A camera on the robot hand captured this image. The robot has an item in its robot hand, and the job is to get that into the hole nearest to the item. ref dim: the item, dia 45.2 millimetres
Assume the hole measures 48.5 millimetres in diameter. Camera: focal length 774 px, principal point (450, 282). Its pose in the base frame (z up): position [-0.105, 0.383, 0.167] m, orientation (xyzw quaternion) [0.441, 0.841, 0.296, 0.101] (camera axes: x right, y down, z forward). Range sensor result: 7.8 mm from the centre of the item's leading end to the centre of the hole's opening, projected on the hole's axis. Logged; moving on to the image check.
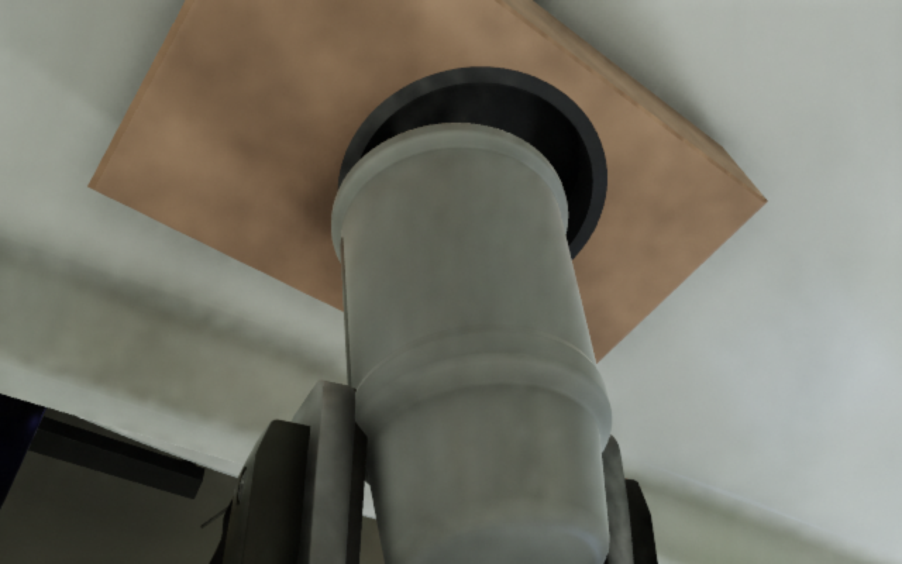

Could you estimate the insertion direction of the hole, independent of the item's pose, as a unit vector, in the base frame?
[0.00, 0.00, -1.00]

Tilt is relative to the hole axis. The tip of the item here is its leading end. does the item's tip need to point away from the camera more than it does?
yes

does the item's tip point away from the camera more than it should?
no

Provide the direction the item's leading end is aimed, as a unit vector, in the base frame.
[-0.11, -0.08, -0.99]

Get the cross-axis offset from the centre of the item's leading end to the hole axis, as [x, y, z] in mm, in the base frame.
[-3.7, 4.3, 0.0]

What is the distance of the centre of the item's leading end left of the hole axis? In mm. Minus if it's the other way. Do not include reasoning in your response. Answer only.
+5.6

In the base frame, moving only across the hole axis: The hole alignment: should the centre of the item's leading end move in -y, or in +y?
+y
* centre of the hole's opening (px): (474, 197)
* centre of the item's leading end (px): (449, 220)
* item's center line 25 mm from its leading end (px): (463, 314)
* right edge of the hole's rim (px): (592, 173)
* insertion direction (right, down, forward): [-0.09, -0.59, 0.80]
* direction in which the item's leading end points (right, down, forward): [-0.09, -0.69, 0.72]
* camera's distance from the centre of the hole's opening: 15.7 cm
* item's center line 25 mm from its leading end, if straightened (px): (462, 299)
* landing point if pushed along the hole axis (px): (446, 200)
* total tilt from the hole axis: 8 degrees
